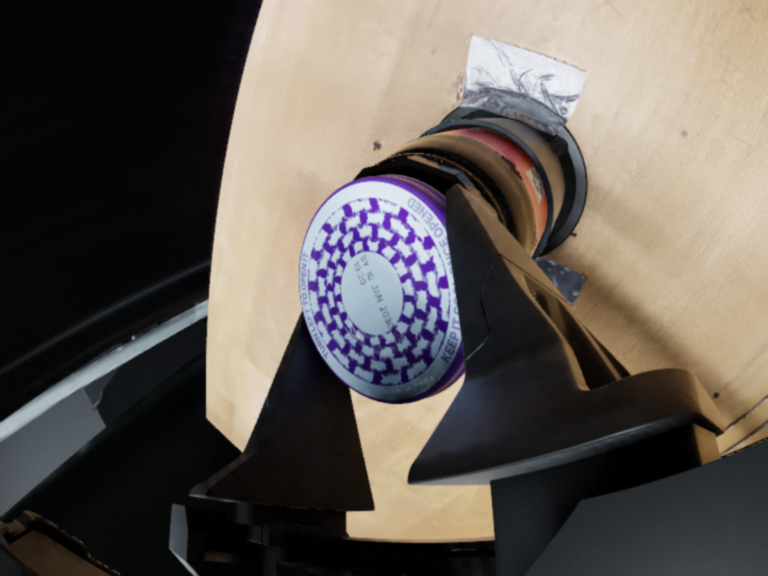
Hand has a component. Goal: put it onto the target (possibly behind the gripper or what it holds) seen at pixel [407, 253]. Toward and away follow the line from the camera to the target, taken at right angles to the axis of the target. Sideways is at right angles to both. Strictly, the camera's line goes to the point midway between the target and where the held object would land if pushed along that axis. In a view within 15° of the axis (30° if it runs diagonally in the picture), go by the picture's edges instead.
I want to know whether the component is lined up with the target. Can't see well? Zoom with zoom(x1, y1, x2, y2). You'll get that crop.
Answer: zoom(200, 60, 570, 430)
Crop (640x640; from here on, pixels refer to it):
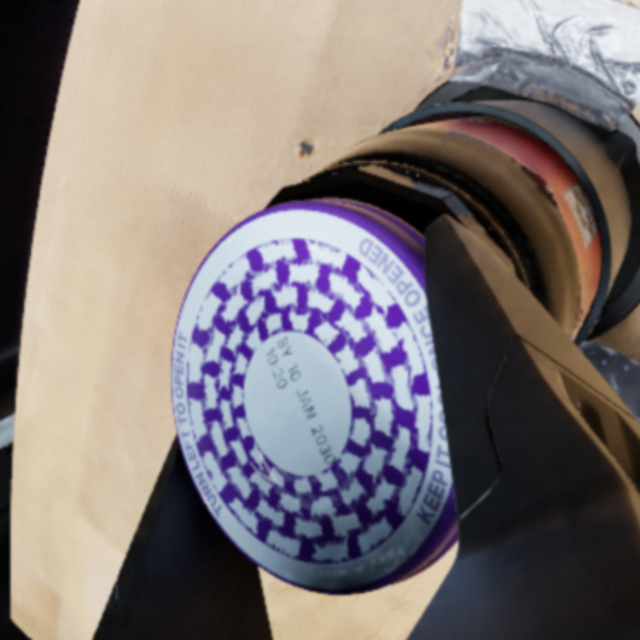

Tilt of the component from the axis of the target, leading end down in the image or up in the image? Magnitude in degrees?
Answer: Down, 18.6 deg

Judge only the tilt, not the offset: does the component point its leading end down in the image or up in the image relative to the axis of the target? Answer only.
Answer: Down

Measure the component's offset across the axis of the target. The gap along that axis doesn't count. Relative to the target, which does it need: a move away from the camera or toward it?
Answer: toward

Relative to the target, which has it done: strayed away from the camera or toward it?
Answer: away

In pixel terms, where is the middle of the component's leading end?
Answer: [320, 398]

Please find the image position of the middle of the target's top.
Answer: [359, 334]

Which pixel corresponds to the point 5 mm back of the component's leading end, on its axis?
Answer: [300, 402]

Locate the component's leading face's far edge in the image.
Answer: [218, 477]

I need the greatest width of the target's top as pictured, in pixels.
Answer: 323 px

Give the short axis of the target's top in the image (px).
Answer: 270 px

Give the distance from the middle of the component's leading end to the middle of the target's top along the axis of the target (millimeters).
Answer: 14.5 mm

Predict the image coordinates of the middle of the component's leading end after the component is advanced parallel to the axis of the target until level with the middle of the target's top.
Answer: [357, 366]

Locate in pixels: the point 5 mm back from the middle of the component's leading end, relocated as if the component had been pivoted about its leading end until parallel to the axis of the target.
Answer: [305, 411]

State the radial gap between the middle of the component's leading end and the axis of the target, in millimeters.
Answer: 6.5 mm
